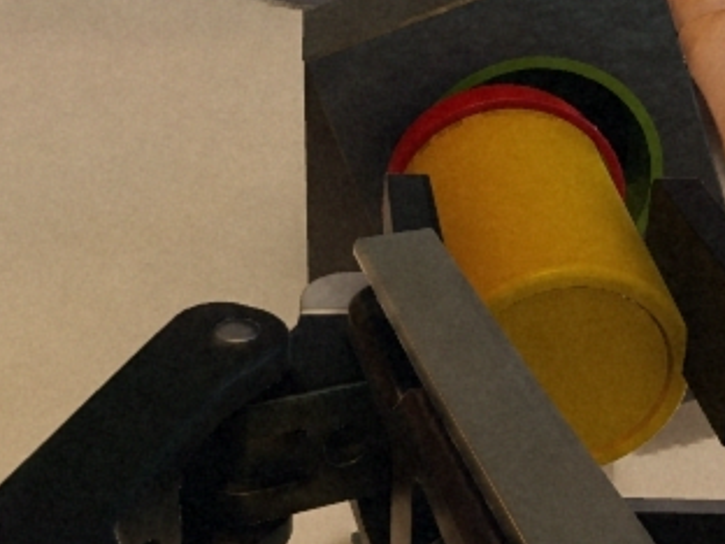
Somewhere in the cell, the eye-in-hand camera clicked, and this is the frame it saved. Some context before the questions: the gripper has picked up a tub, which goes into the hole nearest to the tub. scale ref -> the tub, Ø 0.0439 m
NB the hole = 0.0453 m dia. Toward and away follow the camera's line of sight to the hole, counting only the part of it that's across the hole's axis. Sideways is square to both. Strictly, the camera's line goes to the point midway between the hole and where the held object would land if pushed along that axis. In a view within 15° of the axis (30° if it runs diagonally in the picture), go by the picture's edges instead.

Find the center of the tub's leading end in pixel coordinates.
(495, 185)
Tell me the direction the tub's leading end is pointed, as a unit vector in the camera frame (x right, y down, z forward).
[-0.03, -0.38, 0.92]
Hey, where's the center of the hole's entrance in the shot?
(532, 180)
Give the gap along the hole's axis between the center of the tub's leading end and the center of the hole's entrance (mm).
1.9 mm
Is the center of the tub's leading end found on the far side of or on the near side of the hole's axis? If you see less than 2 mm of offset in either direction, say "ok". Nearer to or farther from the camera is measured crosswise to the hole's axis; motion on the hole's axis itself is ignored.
near side
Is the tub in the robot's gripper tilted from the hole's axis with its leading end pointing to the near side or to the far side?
near side
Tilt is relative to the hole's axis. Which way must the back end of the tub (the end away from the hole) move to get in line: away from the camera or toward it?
Toward it
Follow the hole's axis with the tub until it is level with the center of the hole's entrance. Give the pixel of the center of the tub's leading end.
(493, 180)
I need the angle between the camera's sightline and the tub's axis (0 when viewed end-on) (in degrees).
30°
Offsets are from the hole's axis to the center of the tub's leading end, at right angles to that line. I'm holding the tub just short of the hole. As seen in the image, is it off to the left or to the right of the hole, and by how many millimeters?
To the left, 6.8 mm
